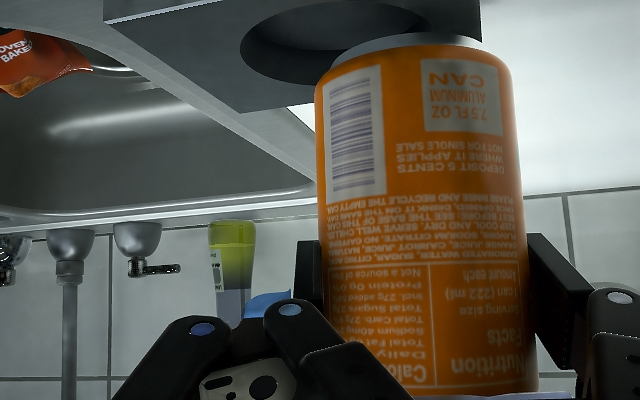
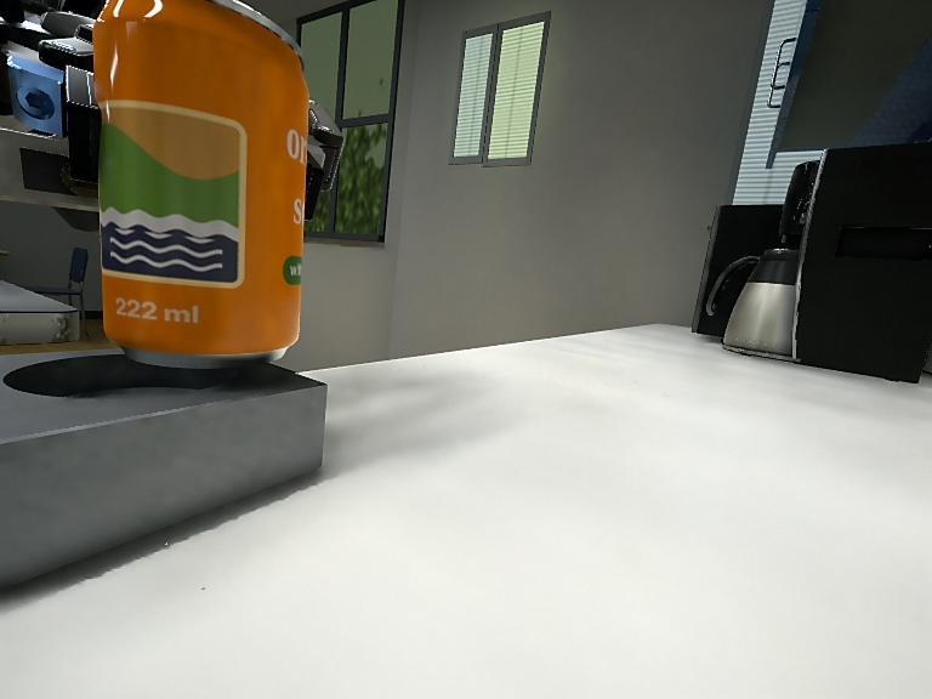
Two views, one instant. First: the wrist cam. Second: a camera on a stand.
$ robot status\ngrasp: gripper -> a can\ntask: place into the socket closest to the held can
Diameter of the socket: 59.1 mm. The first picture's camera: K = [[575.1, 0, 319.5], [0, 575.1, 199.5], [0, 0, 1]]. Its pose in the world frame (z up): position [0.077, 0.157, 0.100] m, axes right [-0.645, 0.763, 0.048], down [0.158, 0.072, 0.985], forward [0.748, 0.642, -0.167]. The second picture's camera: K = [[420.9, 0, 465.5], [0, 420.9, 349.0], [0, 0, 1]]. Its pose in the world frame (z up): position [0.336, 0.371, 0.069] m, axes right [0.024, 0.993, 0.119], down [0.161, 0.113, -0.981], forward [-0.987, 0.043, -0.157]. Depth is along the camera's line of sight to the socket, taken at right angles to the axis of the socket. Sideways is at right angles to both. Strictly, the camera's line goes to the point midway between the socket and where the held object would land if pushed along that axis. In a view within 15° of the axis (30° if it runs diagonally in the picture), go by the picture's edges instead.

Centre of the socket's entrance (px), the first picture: [337, 50]
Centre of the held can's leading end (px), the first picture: [409, 66]
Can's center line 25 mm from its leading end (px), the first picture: [413, 146]
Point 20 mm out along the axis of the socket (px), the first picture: [341, 113]
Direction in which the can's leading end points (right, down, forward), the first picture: [-0.03, -0.99, 0.16]
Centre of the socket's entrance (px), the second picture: [135, 372]
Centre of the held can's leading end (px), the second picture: [211, 353]
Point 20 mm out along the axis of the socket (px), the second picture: [135, 311]
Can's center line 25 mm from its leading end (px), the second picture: [211, 283]
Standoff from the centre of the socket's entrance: 6.0 mm
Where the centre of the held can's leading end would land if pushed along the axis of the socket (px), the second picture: [210, 369]
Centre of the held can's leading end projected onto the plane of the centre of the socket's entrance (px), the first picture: [407, 47]

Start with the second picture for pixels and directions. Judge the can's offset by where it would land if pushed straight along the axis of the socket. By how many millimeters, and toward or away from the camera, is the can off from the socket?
2.4 mm away from the camera.

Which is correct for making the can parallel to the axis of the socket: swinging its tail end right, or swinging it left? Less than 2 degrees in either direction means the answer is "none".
none

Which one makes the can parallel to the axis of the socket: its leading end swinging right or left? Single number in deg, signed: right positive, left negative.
-1

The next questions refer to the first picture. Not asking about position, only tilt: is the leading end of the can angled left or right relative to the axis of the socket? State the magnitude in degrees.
1 degree right

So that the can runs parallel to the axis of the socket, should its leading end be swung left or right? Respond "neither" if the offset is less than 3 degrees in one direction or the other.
neither
